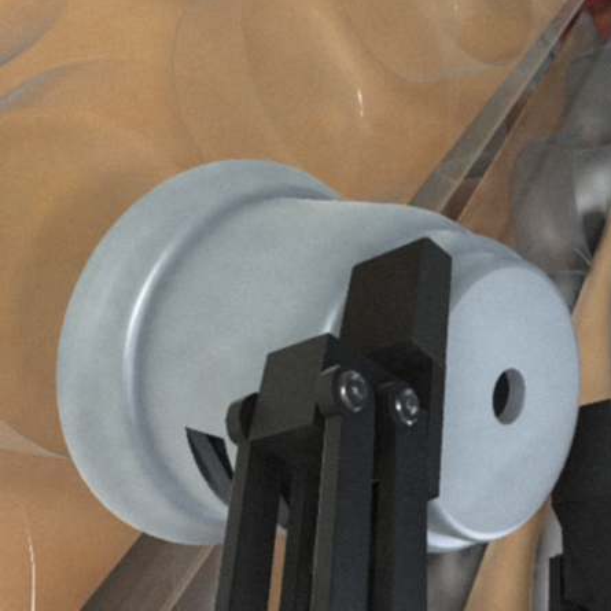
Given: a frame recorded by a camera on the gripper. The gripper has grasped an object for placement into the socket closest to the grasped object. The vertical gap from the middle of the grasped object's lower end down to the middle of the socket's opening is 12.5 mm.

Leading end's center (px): [245, 343]
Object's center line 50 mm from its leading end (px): [384, 371]
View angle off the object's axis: 35°
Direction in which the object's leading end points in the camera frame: [-0.74, 0.04, 0.67]
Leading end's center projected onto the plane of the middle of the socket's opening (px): [215, 347]

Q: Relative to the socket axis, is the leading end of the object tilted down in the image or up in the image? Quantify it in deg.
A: Up, 10°

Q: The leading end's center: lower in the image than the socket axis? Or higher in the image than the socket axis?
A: Lower

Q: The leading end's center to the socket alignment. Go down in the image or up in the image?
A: Up

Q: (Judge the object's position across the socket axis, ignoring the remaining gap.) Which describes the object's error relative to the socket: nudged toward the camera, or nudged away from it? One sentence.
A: It's nudged away from the camera.

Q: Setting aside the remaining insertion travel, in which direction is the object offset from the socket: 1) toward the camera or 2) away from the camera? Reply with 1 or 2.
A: 2

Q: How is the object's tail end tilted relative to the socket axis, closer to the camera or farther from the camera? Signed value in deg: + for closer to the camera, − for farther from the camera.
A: +5

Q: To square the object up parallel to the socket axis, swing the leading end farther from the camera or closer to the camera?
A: Closer
